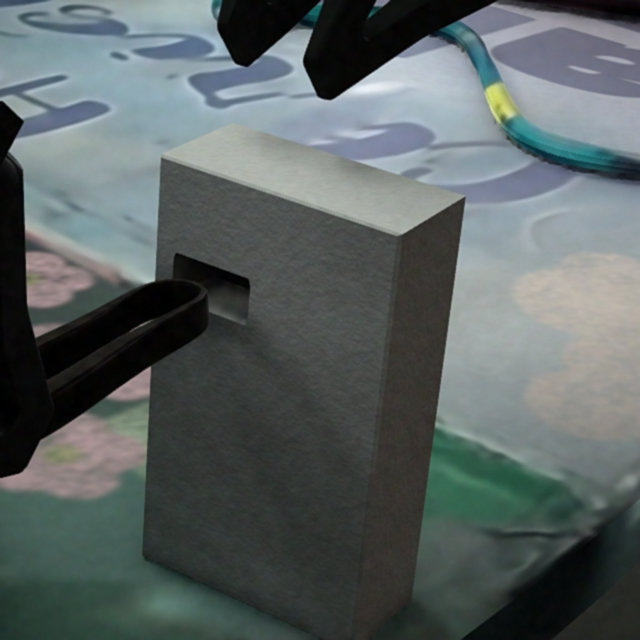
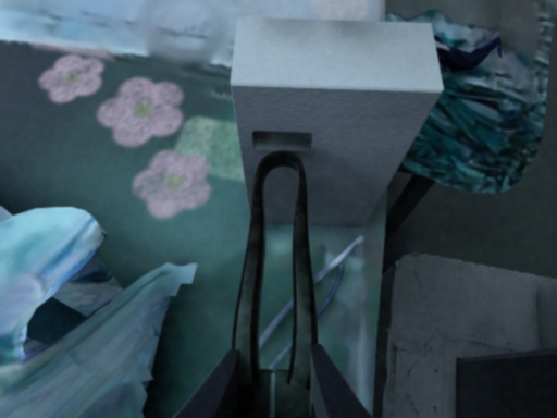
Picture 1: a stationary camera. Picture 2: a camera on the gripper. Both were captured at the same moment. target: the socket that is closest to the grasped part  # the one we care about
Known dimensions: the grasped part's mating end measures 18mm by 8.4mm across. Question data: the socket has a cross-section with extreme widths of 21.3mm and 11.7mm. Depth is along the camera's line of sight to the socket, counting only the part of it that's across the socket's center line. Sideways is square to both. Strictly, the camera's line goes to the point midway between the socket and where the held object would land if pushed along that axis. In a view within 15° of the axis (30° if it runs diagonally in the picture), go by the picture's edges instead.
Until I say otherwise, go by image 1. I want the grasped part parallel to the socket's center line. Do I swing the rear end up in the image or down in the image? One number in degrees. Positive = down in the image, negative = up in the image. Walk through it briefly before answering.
Leading end at (193, 297)
30 mm back along its center line: (108, 345)
If it were straight, that would be at (108, 344)
The difference has a component of 0.4 px down in the image
At about 4.79 px/mm, that's 0.4 / 4.79 = 0.1 mm
Its rear end leans asin(0.1 / 30) = 0° that way
Answer: 0
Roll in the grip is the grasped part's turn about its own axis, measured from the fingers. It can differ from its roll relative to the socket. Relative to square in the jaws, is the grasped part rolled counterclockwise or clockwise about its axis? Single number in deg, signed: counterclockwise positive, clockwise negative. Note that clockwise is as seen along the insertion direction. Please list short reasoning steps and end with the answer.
Across its leading end, its midline runs from (192, 279) to (194, 314)
Square in the fingers, that would run from (194, 280) to (192, 314)
So it's rolled about 6° counterclockwise
Answer: 6
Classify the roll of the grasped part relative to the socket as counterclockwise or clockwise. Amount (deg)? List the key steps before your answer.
Across its leading end, its midline runs from (192, 279) to (194, 314)
Matched to the socket, that would run from (194, 280) to (192, 314)
So it's rolled about 7° counterclockwise
Answer: Counterclockwise, 7°
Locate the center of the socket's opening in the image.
(210, 288)
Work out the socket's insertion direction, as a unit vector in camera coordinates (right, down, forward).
[0.54, -0.34, 0.77]
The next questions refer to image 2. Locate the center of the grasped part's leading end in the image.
(281, 156)
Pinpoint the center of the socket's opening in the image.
(282, 141)
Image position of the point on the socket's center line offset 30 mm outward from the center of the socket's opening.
(279, 218)
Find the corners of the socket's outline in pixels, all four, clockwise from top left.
(251, 130), (313, 132), (310, 151), (253, 149)
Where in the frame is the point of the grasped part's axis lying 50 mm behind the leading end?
(277, 300)
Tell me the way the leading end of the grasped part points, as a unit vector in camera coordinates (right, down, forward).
[0.03, -0.91, 0.41]
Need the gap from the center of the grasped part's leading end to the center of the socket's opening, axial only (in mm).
6.5 mm
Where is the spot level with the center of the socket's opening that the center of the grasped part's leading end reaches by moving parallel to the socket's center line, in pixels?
(282, 141)
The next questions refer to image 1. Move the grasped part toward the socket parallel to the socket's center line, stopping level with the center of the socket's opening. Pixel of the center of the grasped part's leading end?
(210, 287)
